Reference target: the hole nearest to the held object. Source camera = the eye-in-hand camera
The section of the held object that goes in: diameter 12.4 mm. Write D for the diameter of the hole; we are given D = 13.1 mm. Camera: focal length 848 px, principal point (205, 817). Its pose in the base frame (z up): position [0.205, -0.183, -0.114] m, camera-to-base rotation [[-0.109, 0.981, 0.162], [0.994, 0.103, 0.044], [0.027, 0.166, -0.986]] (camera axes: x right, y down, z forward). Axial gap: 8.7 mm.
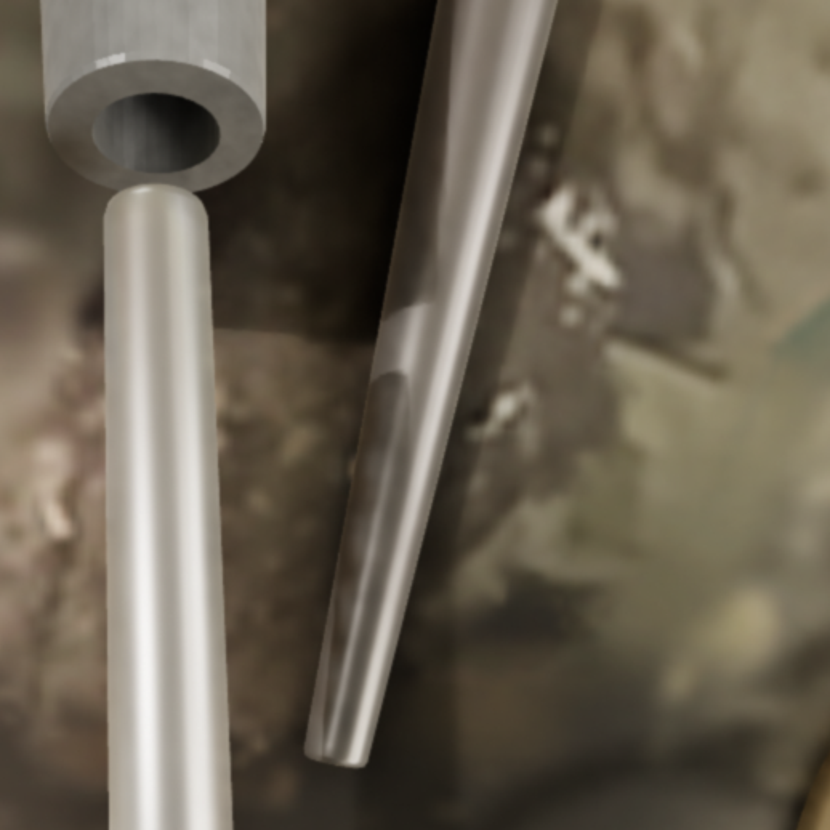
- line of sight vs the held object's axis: 63.1°
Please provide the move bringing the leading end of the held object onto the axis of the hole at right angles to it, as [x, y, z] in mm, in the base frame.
[0.0, 0.2, -3.9]
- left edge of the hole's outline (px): (92, 135)
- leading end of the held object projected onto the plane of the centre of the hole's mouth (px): (153, 111)
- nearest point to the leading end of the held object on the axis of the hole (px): (158, 229)
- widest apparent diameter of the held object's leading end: 105 px
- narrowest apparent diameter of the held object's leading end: 58 px
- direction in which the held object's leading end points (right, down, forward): [-0.02, -0.99, -0.15]
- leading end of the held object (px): (155, 209)
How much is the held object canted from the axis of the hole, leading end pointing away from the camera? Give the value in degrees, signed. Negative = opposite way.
0.8
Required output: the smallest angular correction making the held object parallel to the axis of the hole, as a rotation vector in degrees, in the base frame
[0, 1, 0]
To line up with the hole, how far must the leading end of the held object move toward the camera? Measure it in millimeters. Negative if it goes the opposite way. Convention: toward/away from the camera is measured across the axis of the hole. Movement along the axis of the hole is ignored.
-3.9
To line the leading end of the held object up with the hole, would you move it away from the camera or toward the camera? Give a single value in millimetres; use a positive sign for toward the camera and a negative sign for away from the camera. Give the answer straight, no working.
-3.9
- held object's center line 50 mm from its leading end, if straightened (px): (166, 711)
